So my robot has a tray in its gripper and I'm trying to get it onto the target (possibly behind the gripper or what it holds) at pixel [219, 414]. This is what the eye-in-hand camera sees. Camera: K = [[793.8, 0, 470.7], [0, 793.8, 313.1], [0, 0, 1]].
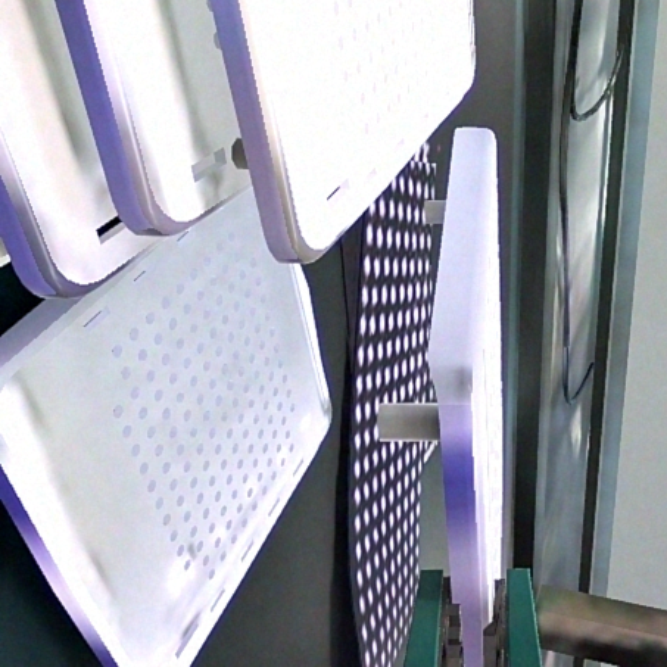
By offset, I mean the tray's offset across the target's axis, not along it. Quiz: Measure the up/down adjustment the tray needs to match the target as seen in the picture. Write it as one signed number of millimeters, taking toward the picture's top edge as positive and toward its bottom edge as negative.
-2.4 mm
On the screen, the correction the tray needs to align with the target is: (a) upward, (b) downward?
(b) downward
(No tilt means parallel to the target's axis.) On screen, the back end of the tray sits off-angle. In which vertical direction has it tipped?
Up
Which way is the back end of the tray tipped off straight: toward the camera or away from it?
The back end is tipped away from the camera.
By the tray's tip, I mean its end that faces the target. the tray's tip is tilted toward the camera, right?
yes
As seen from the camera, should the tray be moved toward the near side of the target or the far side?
far
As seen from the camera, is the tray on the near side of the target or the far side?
near
